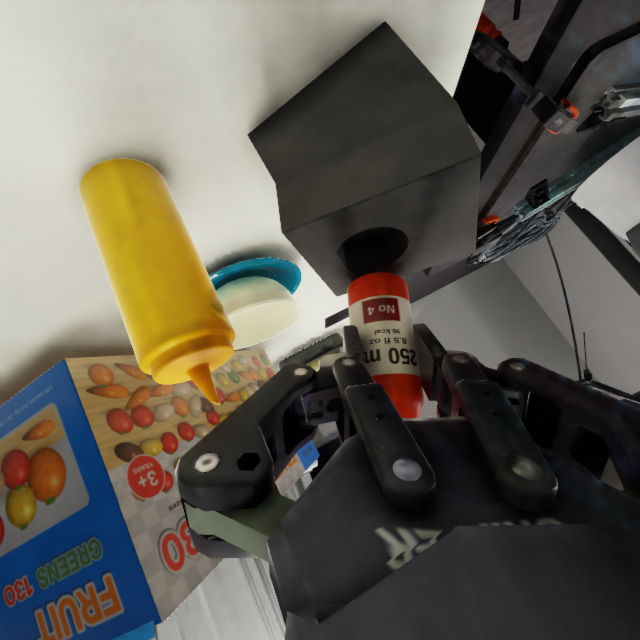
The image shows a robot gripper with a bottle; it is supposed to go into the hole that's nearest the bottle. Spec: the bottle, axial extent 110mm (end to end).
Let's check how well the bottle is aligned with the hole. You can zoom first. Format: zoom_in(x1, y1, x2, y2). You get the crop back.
zoom_in(240, 160, 550, 470)
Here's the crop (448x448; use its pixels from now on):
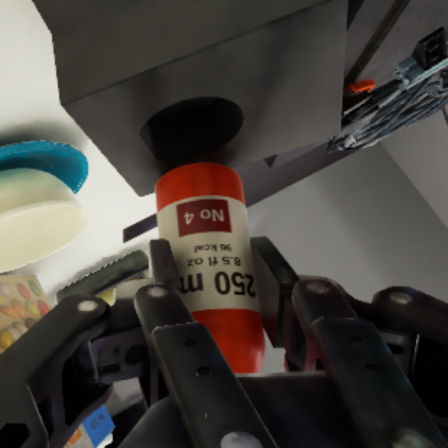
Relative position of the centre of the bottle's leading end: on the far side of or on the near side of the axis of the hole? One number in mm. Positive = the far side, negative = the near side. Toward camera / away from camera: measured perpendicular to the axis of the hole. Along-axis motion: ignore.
24.0
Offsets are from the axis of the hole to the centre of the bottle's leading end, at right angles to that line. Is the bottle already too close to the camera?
No
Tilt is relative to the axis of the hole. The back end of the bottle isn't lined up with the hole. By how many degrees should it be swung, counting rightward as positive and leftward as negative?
+6°
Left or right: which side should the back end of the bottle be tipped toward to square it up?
Right
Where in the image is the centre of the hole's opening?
(190, 132)
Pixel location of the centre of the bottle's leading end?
(196, 181)
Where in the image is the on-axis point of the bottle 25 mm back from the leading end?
(203, 242)
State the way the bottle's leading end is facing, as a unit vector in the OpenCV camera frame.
[-0.04, -0.92, 0.40]
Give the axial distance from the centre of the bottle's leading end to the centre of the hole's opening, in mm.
6.2
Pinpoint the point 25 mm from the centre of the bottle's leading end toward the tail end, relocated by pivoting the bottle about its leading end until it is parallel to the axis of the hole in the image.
(210, 241)
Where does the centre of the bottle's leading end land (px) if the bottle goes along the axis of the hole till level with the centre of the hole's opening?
(192, 167)
